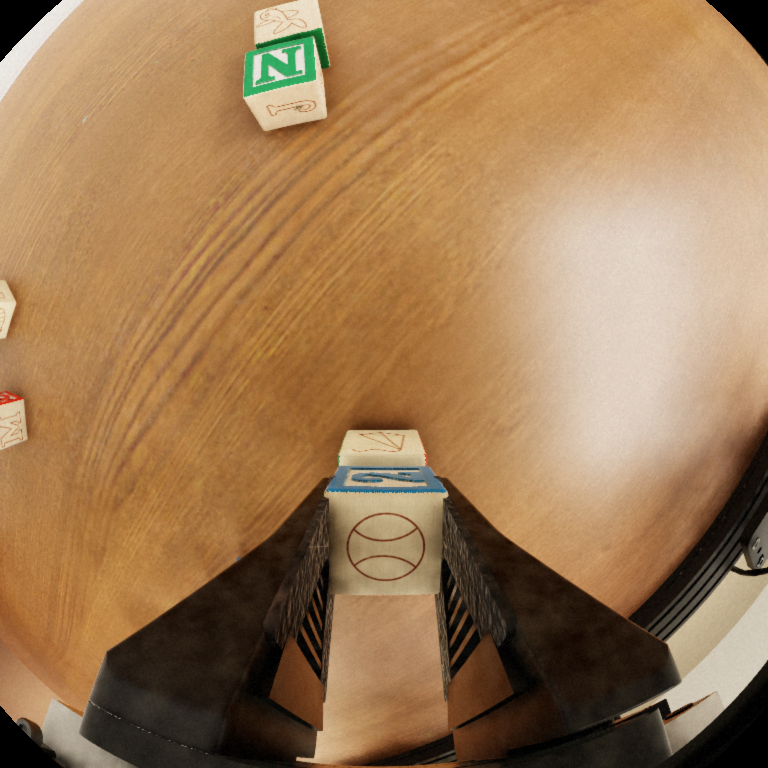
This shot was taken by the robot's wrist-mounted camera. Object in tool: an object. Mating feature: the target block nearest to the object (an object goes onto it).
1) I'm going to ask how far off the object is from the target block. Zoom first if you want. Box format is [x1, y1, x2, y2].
[280, 390, 500, 610]
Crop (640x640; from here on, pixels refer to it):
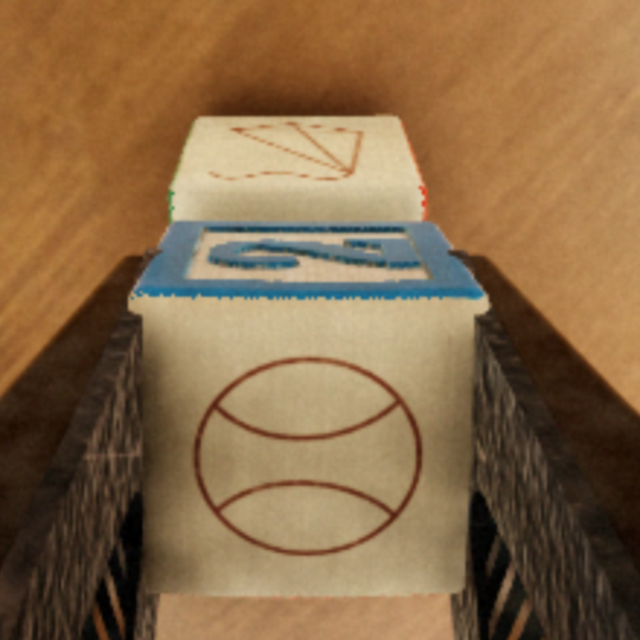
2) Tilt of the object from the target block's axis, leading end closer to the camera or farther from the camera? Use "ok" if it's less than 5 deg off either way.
Farther
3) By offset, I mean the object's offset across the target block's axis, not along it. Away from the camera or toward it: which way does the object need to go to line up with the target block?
toward
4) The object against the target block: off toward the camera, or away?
away
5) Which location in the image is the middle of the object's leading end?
(302, 347)
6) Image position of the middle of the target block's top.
(298, 304)
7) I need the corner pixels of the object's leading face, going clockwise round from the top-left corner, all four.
(167, 216), (439, 218), (429, 463), (171, 462)
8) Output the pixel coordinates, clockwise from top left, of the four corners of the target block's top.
(166, 188), (428, 186), (419, 406), (179, 408)
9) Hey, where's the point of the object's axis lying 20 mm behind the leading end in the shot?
(305, 415)
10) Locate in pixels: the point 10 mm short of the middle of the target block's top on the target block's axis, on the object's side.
(298, 345)
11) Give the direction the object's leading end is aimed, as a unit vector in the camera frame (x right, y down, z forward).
[-0.02, 0.03, 1.00]
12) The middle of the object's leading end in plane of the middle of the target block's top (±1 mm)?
No
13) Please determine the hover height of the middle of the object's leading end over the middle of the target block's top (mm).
7.4
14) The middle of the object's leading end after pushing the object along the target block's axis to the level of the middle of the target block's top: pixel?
(301, 317)
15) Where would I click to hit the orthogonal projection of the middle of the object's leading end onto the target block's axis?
(298, 334)
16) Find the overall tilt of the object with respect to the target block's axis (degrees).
10
